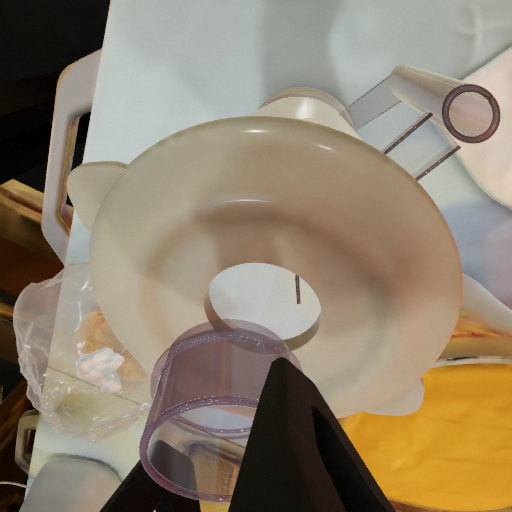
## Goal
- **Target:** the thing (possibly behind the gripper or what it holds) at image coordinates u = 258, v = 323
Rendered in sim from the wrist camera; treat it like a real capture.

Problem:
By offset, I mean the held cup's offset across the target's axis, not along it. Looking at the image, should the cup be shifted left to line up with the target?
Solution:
No
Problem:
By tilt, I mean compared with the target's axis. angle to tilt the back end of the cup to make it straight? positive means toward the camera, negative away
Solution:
-5°
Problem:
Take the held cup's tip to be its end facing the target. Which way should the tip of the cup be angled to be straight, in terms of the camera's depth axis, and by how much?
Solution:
Toward the camera, 5°
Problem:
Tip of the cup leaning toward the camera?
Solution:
No
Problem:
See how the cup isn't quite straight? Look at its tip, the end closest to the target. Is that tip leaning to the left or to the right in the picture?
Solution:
Left
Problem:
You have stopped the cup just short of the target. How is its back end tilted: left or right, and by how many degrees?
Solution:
Right, 10°
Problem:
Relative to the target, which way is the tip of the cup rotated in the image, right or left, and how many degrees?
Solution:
Left, 10 degrees
